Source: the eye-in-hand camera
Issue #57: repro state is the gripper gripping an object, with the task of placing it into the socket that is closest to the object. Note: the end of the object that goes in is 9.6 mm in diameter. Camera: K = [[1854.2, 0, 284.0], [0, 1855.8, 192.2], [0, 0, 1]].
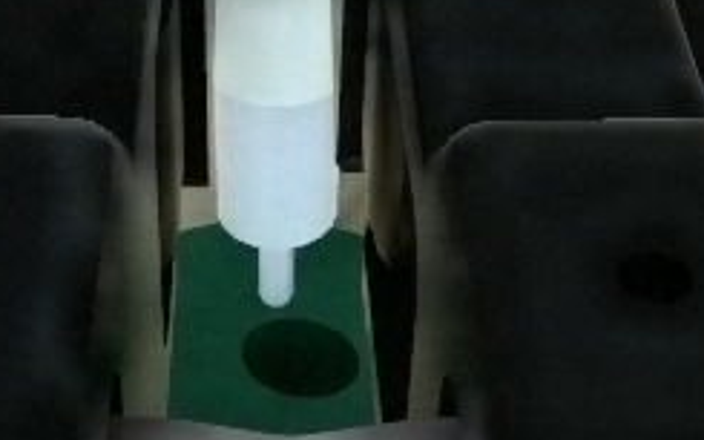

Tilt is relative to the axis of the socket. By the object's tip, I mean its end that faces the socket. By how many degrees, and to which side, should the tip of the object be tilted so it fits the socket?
7° to the left
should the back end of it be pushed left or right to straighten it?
right
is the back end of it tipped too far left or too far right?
left
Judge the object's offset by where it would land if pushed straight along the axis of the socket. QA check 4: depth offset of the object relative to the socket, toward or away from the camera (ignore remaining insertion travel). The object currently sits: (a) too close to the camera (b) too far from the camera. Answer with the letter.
b
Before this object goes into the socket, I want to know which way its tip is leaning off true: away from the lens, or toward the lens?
Away from the lens
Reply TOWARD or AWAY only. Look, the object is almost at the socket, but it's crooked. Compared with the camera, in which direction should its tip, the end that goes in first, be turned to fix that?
TOWARD
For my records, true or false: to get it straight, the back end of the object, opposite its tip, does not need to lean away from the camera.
False
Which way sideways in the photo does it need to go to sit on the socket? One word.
right
